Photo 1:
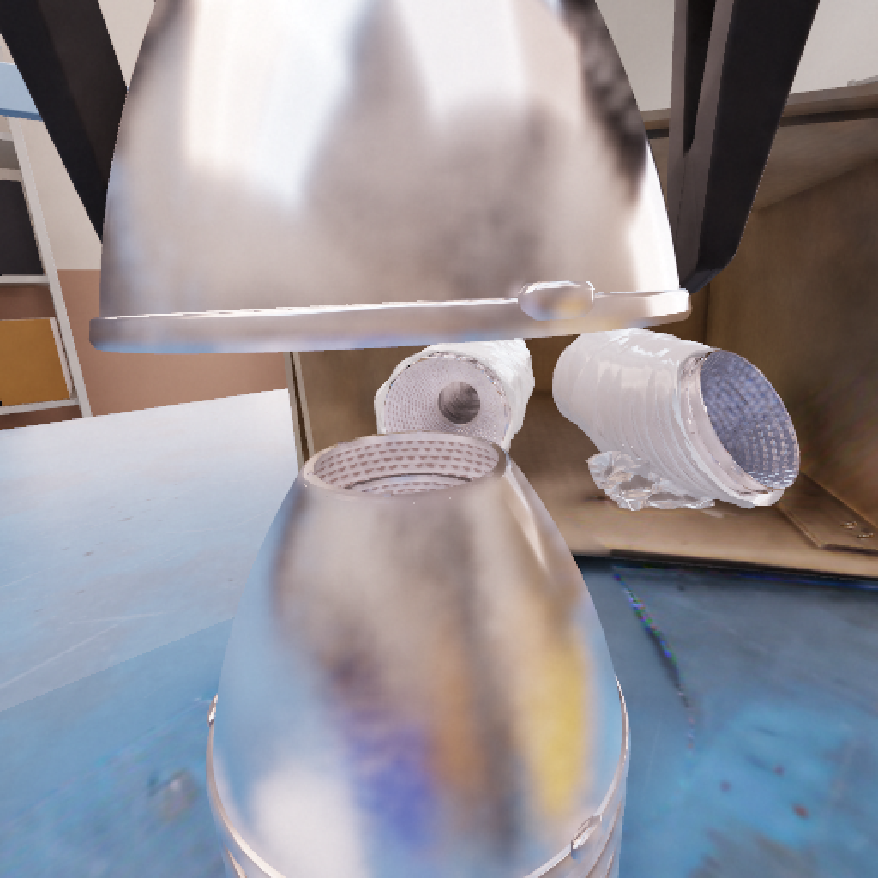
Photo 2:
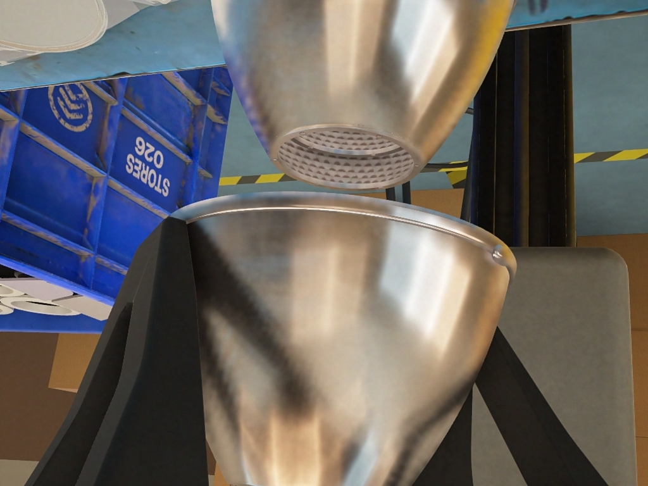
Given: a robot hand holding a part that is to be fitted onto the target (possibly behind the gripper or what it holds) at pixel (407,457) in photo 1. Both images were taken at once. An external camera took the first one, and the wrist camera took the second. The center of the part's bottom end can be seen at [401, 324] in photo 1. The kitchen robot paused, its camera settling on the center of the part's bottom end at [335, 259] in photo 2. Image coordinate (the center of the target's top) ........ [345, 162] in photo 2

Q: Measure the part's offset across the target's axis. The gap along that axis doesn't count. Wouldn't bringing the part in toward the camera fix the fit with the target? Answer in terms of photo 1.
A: No

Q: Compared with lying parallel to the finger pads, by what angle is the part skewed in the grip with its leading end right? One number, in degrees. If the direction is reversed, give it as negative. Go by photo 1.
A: 0

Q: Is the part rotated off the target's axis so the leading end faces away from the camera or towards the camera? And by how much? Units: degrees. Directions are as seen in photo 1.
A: towards, 1 degree
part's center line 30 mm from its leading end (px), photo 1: [385, 72]
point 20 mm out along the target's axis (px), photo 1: [399, 326]
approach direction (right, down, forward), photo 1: [0.04, 0.96, 0.28]
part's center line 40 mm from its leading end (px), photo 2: [315, 464]
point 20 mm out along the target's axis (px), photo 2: [337, 254]
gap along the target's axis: 20.4 mm
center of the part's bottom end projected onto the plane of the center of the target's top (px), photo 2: [343, 167]
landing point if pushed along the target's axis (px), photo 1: [409, 463]
